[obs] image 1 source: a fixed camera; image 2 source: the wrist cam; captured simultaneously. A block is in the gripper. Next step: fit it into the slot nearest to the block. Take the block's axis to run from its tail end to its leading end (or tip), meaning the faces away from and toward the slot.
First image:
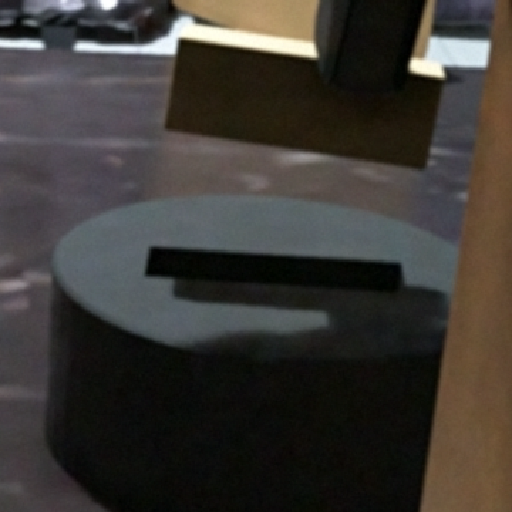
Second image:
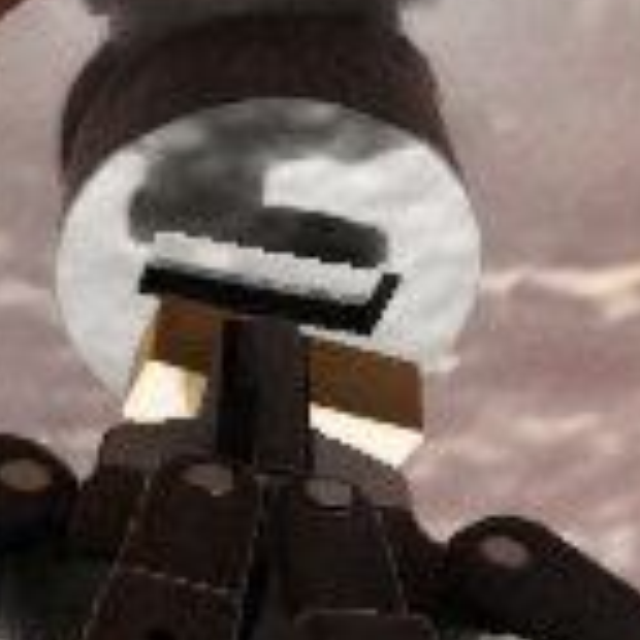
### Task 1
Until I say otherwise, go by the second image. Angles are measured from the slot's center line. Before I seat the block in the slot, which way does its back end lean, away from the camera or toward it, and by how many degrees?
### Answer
Away from the camera, by 4 degrees.
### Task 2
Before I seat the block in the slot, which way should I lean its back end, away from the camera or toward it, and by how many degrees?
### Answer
Toward the camera, by 4 degrees.
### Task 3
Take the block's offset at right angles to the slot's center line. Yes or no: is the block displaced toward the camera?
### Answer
Yes
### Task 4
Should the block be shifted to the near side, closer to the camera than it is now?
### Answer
No
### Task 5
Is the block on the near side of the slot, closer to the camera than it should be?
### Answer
Yes
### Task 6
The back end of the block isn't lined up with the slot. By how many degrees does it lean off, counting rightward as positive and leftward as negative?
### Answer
-6°
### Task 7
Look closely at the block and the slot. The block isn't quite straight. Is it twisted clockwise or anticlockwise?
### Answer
clockwise
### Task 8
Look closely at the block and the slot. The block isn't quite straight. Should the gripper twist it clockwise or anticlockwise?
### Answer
anticlockwise
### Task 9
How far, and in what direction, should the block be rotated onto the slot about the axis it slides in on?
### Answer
3 degrees counterclockwise
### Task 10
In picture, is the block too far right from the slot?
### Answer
Yes
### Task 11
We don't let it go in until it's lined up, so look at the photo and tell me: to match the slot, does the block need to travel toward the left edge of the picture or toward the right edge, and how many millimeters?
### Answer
Toward the left edge, 0.6 mm
